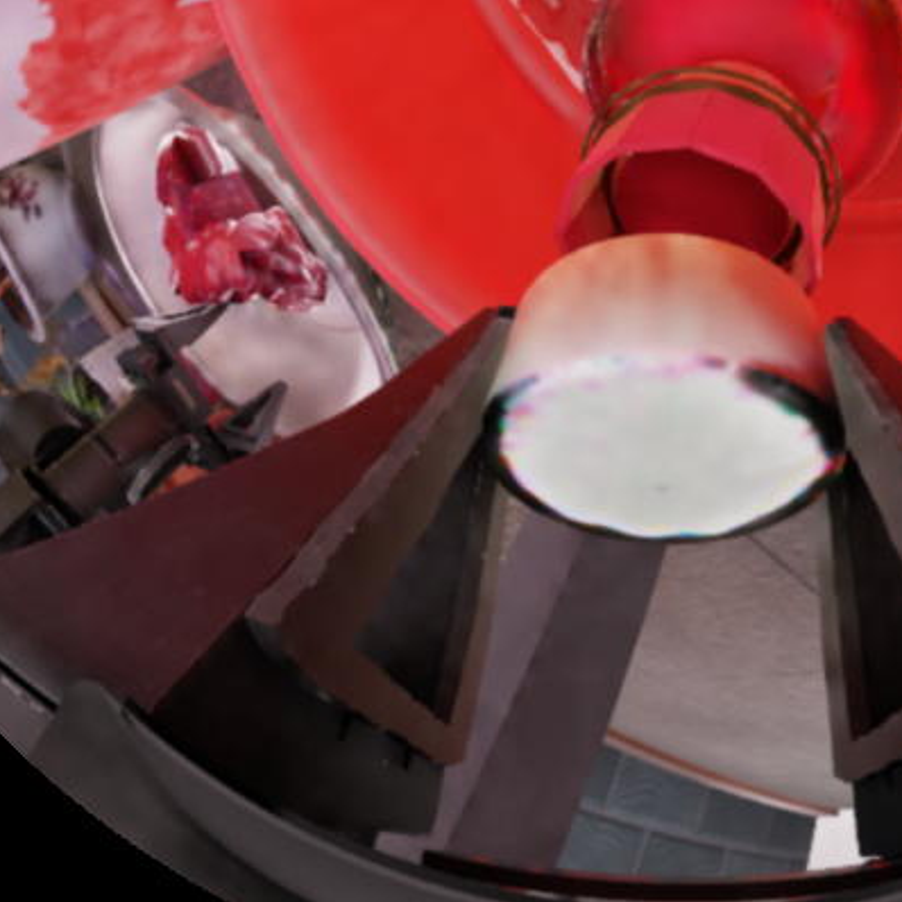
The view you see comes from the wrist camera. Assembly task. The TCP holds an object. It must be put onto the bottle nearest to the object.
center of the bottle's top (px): (682, 260)
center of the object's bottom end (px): (666, 348)
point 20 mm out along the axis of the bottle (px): (645, 353)
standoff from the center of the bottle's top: 6.6 mm
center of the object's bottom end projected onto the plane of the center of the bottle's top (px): (676, 320)

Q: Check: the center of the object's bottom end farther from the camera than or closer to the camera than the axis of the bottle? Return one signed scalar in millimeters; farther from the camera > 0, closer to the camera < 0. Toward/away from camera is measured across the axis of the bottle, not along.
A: 12.1

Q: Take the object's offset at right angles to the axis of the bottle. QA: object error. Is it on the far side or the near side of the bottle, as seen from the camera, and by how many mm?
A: Far side, 12.1 mm

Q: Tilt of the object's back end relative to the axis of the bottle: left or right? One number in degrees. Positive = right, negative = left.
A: 12

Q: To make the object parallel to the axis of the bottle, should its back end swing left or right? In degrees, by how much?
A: left, 12°
